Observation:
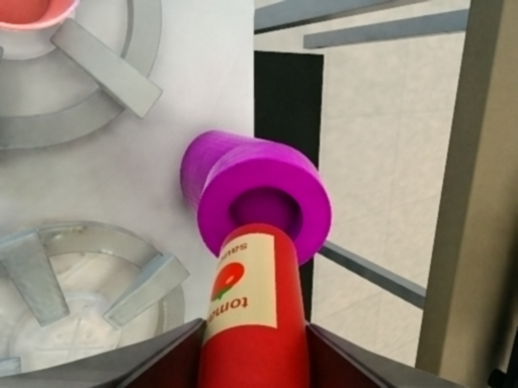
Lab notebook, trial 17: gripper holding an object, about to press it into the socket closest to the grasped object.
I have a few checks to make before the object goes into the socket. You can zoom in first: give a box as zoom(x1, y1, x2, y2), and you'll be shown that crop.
zoom(90, 88, 390, 388)
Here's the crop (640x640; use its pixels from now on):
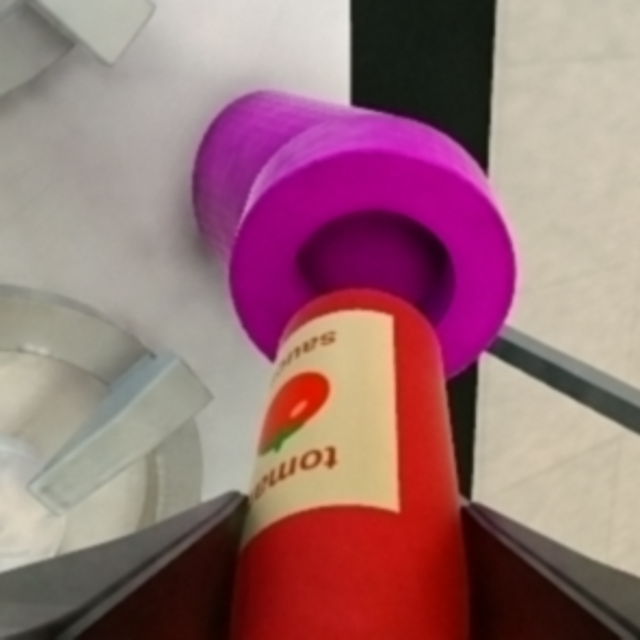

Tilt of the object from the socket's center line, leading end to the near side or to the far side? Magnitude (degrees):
1 degree to the far side

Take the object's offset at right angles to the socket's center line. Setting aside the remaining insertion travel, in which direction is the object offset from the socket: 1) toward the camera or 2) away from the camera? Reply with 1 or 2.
2

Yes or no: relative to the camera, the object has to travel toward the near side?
Yes

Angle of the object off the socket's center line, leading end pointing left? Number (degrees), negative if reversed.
-1
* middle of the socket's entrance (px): (372, 284)
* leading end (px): (359, 355)
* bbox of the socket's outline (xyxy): [290, 209, 455, 352]
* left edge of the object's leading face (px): (279, 355)
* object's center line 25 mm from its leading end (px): (356, 443)
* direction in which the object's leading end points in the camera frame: [0.02, -0.43, 0.90]
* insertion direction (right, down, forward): [0.00, -0.44, 0.90]
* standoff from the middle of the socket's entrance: 24.5 mm
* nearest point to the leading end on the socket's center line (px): (374, 348)
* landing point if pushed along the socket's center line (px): (359, 290)
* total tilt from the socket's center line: 1 degree
